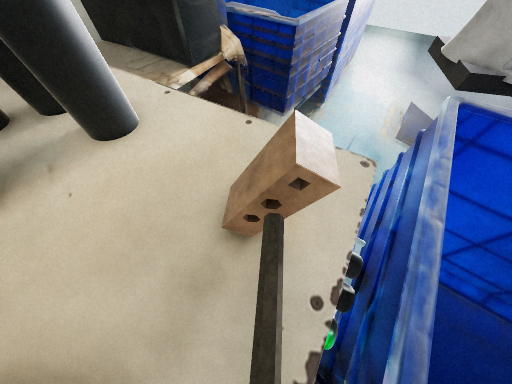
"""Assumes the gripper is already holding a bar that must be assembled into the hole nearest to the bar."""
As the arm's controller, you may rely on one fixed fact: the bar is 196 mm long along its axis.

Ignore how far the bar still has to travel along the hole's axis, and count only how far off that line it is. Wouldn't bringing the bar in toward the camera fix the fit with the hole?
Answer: No

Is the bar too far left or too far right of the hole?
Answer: right

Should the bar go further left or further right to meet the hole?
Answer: left

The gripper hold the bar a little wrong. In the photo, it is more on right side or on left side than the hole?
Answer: Right side
